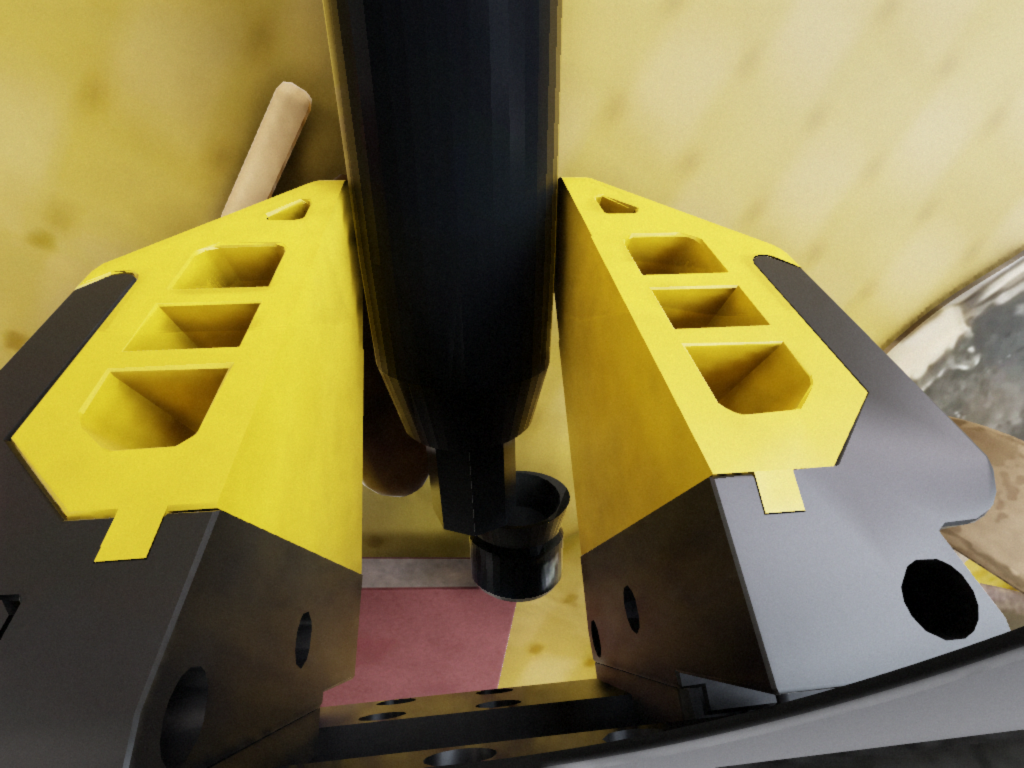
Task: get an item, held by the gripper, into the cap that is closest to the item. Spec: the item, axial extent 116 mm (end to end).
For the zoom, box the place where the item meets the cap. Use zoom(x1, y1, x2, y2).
zoom(280, 310, 720, 750)
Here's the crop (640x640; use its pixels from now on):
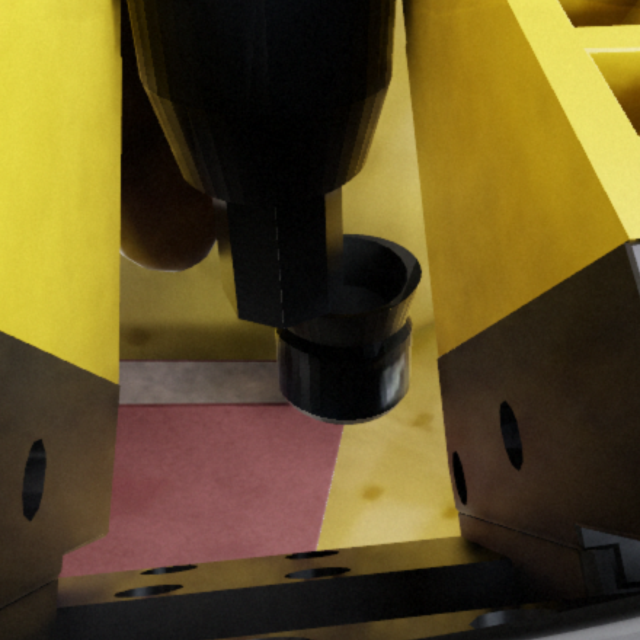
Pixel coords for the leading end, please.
(283, 286)
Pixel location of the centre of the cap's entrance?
(345, 273)
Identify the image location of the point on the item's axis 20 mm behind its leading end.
(277, 178)
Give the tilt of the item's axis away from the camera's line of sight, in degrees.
50
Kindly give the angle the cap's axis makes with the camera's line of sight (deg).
54
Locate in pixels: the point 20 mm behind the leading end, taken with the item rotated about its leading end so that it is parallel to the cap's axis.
(280, 175)
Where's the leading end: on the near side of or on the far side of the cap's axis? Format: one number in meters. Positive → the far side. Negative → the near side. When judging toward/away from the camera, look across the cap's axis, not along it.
-0.0089
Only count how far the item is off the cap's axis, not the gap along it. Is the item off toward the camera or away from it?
toward
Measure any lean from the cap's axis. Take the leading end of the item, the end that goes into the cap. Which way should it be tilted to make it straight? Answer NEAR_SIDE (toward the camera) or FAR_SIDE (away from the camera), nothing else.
NEAR_SIDE
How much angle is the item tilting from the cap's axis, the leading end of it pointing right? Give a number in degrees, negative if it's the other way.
+1
